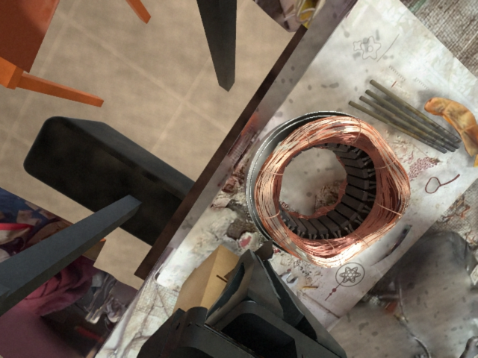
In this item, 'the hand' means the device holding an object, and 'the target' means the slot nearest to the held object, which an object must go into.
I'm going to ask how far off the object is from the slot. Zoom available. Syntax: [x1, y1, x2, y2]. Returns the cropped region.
[180, 240, 280, 340]
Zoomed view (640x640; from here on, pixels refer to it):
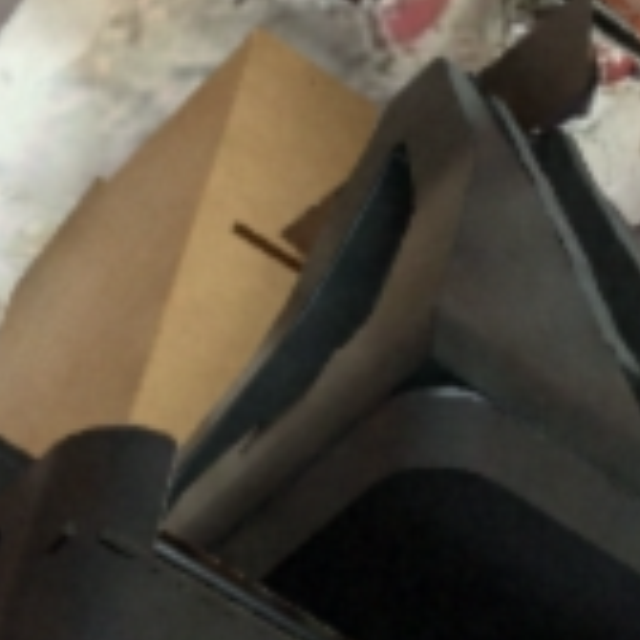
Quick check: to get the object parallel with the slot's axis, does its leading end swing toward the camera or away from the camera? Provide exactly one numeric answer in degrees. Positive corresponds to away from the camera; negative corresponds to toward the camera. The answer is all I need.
-0.7
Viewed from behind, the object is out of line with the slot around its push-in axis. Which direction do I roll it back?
Counterclockwise
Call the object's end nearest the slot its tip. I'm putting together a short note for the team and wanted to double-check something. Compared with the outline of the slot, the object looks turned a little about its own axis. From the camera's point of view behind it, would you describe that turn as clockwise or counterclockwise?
Clockwise
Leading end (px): [312, 260]
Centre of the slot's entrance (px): [270, 249]
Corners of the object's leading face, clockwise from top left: [281, 230], [346, 285], [344, 290], [279, 235]
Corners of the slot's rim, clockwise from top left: [235, 219], [308, 266], [305, 279], [231, 231]
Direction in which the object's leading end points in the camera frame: [-0.58, 0.69, 0.42]
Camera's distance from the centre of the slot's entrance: 21.3 cm
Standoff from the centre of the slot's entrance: 5.7 mm
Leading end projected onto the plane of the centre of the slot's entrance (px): [289, 280]
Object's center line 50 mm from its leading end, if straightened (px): [539, 65]
